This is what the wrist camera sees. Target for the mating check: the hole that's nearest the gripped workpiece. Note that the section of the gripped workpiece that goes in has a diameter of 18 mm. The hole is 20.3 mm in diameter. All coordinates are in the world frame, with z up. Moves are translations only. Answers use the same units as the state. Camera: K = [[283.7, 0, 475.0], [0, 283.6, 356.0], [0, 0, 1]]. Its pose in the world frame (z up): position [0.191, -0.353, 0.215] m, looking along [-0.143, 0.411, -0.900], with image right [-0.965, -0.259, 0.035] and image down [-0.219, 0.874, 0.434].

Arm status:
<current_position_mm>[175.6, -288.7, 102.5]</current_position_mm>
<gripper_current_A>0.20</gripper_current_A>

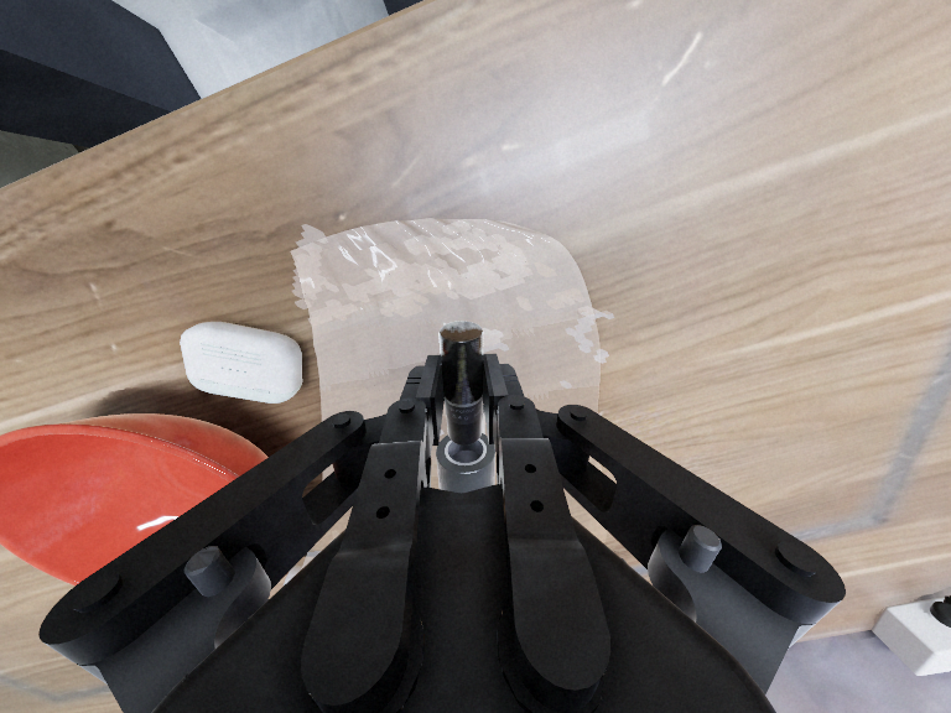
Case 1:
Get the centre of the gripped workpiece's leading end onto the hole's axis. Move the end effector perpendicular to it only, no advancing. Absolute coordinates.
[175.6, -288.7, 98.2]
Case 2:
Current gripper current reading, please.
0.20 A
